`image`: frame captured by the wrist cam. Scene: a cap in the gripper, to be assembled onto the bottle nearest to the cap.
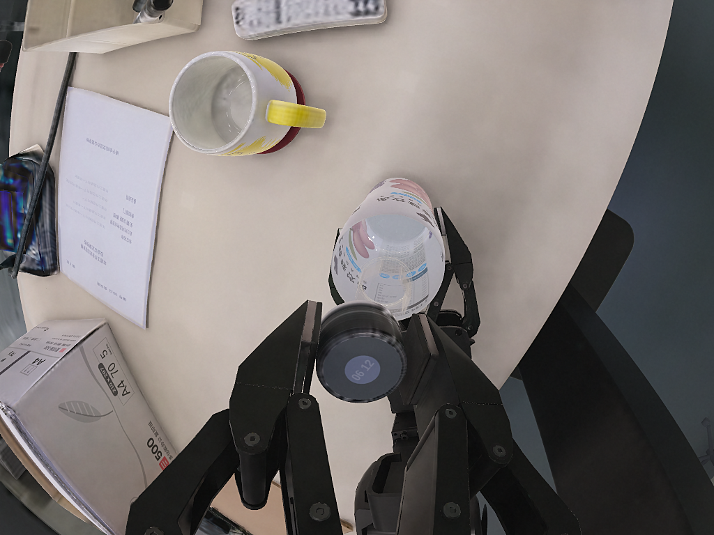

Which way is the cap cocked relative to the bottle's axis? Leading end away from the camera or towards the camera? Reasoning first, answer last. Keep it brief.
If it were straight, the cap would be seen about 35° from end-on
It's seen about 31° from end-on
Its back end leans 35 - 31 = 4° towards the camera, so its leading end points away from the camera
=> Away
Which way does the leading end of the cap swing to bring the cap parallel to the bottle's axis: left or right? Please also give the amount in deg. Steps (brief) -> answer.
Leading end at (358, 338)
20 mm back along its center line: (362, 370)
If it were straight, that would be at (349, 372)
The difference has a component of 12.7 px right
At about 3.1 px/mm, that's 12.7 / 3.1 = 4.1 mm
Its back end leans asin(4.1 / 20) = 12° that way, so its leading end points left
=> Right, 12 degrees
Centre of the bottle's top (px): (382, 299)
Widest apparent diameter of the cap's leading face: 85 px
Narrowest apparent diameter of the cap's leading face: 73 px
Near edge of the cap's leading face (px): (366, 299)
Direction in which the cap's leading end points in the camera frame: [-0.07, -0.33, 0.94]
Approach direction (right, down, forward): [0.15, -0.38, 0.91]
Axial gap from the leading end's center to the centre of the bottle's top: 36.1 mm
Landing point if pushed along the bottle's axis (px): (370, 295)
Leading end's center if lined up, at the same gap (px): (373, 343)
